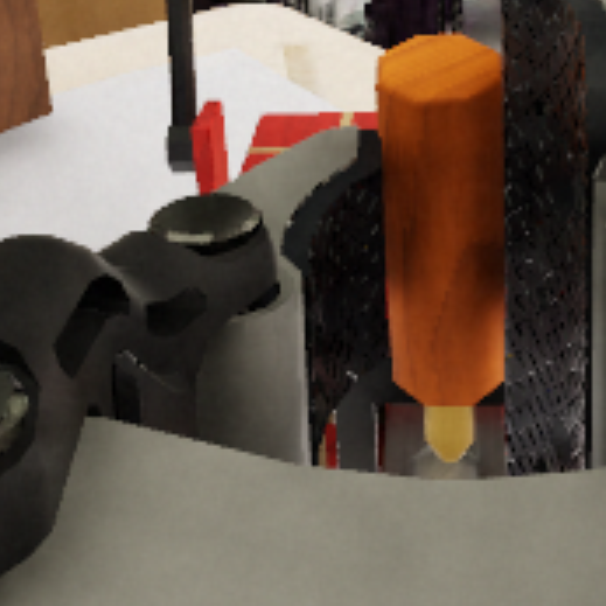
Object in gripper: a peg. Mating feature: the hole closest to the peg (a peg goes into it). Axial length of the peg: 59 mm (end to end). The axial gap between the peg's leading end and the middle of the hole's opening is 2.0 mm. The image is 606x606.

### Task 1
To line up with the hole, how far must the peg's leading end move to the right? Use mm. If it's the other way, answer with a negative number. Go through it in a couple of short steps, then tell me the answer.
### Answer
Bottom at [450, 453], hole at [444, 468]
Gap along the axis ≈ 2.0 mm
Pushed straight in, it lands at [450, 465]
Its miss has a component of 6.1 px to the right
Scale that way ≈ 7.86 px/mm
Offset = 6.1 / 7.86 = 0.8 mm
Final answer: -0.8
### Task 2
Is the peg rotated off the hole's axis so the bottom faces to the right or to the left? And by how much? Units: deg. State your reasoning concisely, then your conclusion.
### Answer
Bottom at [450, 453]
50 mm back along its center line: [441, 134]
If it were straight, that would be at [439, 89]
The difference has a component of 0.3 px to the right
At about 9.17 px/mm, that's 0.3 / 9.17 = 0.0 mm
Its rear end leans asin(0.0 / 50) = 0° that way
Final answer: 0 degrees
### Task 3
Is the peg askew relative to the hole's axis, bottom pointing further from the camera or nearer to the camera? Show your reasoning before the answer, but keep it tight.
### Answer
If it were straight, the peg would be seen about 51° from end-on
It's seen about 39° from end-on
Its rear end leans 51 - 39 = 12° nearer to the camera, so its bottom points further from the camera
Final answer: Further
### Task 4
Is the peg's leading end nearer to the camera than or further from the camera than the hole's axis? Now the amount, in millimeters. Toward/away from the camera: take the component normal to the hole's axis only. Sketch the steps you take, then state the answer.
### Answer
Bottom at [450, 453], hole at [444, 468]
Gap along the axis ≈ 2.0 mm
Pushed straight in, it lands at [450, 465]
Its miss has a component of 2.8 px further from the camera
Scale that way ≈ 5.3 px/mm
Offset = 2.8 / 5.3 = 0.5 mm
Final answer: Further, 0.5 mm
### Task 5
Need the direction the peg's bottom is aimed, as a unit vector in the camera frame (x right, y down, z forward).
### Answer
[0.07, 0.85, 0.51]
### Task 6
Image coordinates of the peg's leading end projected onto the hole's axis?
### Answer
[444, 455]
